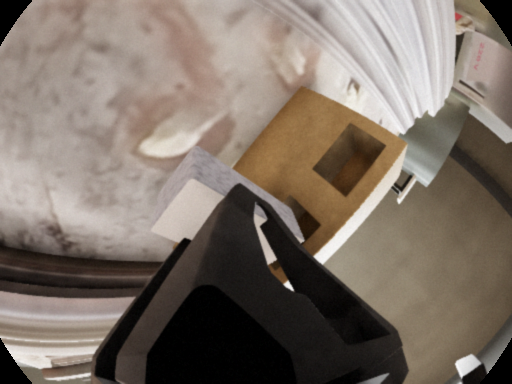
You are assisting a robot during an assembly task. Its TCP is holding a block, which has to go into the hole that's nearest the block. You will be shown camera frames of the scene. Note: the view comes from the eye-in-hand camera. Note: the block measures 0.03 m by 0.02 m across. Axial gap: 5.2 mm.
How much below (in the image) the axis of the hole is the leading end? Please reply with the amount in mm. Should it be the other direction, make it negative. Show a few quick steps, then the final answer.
Leading end at (275, 240), hole at (283, 232)
Gap along the axis ≈ 5.2 mm
Pushed straight in, it lands at (280, 241)
Its miss has a component of 8.6 px toward the bottom of the picture
Scale that way ≈ 1.89 px/mm
Offset = 8.6 / 1.89 = 4.6 mm
So: 4.6

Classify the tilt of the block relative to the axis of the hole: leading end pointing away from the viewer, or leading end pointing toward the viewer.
Toward

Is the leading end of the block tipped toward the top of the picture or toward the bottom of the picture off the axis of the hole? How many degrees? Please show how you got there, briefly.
Leading end at (275, 240)
50 mm back along its center line: (188, 197)
If it were straight, that would be at (201, 231)
The difference has a component of 32.8 px toward the top of the picture
At about 2.96 px/mm, that's 32.8 / 2.96 = 11.1 mm
Its back end leans asin(11.1 / 50) = 13° that way, so its leading end points toward the bottom of the picture
So: 13° down

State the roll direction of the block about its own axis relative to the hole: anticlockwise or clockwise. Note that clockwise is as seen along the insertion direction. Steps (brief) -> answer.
Across its leading end, its midline runs from (255, 255) to (298, 223)
Matched to the hole, that would run from (257, 260) to (296, 219)
So it's rolled about 13° clockwise
So: Clockwise

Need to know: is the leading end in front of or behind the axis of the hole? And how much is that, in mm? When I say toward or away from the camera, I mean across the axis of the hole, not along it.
0.9 mm behind
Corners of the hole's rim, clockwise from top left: (290, 194), (321, 224), (275, 271), (250, 238)
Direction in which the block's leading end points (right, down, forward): [0.70, 0.45, 0.56]
